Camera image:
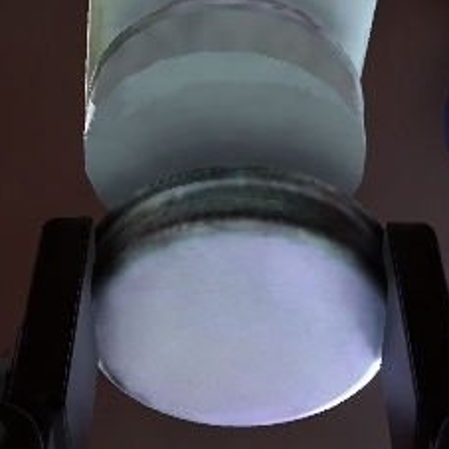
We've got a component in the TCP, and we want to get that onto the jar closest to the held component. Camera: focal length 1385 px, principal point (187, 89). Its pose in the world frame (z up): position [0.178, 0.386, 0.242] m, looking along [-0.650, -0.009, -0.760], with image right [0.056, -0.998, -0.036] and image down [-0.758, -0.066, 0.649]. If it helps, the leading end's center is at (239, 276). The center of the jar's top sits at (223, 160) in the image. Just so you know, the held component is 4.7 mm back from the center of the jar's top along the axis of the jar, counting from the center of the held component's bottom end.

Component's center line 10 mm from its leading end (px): (238, 330)
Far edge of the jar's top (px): (222, 257)
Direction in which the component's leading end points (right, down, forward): [0.03, -0.64, 0.77]
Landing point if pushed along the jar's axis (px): (239, 252)
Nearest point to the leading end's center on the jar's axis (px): (223, 184)
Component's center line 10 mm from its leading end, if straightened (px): (238, 330)
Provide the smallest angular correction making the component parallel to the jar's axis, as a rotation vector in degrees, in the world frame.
[0, -1, 0]
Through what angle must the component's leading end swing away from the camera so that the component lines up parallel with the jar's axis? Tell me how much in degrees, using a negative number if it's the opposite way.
-0.8
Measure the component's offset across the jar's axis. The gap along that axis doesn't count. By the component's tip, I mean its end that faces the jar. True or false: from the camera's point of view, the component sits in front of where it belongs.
False
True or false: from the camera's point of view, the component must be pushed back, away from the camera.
False
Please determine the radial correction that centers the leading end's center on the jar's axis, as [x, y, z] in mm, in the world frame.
[18.1, 3.6, 0.0]
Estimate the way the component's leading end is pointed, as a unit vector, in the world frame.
[-0.01, 0.00, -1.00]
